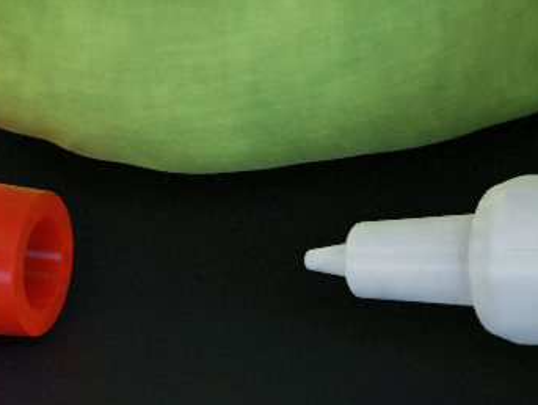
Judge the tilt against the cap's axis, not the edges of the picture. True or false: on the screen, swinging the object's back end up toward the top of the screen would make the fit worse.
True
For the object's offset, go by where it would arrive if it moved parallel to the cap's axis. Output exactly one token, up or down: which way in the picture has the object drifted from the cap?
up
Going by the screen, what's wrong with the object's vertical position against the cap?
It's high
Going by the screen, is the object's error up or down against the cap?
The error is up on the screen.
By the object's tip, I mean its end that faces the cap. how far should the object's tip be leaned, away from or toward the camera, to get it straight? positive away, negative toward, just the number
-4.3°
